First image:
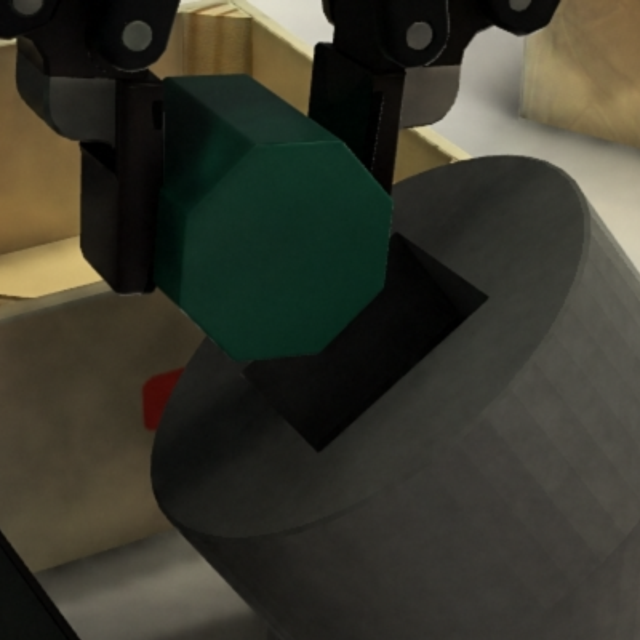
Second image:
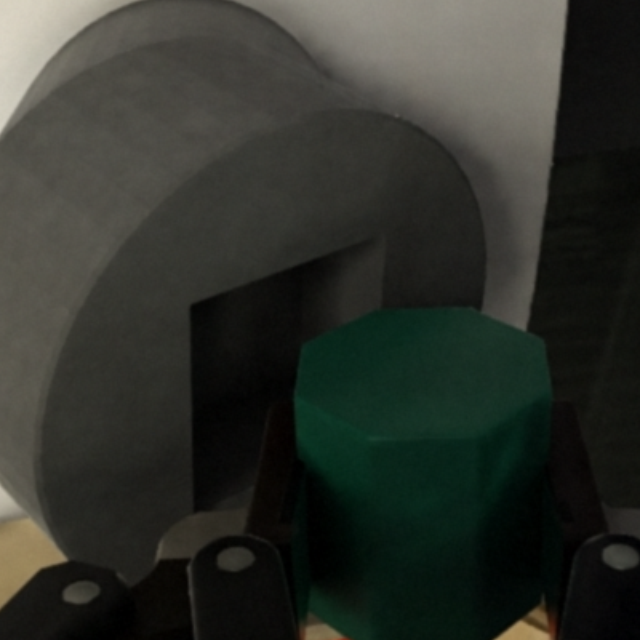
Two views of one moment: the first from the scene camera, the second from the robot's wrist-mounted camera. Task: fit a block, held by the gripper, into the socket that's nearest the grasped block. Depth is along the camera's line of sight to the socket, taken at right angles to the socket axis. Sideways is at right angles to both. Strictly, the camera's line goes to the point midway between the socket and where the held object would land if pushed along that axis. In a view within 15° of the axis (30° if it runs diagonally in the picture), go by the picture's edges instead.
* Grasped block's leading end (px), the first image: [304, 279]
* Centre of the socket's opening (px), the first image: [359, 336]
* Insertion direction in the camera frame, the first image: [0.56, 0.67, 0.49]
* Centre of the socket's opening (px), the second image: [290, 373]
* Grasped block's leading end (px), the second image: [342, 431]
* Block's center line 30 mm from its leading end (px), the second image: [477, 507]
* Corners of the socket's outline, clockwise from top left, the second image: [187, 303], [386, 233], [373, 430], [193, 514]
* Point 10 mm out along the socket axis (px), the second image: [327, 401]
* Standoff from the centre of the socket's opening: 13.3 mm
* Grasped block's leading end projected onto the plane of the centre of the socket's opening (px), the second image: [293, 393]
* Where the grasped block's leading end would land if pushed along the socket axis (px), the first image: [346, 331]
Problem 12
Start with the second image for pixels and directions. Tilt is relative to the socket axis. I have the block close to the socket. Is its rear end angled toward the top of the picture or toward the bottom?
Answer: Top
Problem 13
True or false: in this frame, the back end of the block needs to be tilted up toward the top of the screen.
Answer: False
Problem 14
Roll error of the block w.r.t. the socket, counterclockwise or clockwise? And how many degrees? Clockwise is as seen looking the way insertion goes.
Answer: Counterclockwise, 0.5°
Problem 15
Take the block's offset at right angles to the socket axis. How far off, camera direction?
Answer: 3.9 mm too far from the camera.
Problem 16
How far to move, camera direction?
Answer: 3.9 mm toward the camera.
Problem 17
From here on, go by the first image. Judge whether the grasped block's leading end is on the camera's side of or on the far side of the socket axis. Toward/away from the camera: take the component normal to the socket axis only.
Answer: Far side
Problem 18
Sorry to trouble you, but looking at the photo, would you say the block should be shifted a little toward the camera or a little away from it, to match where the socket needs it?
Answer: toward
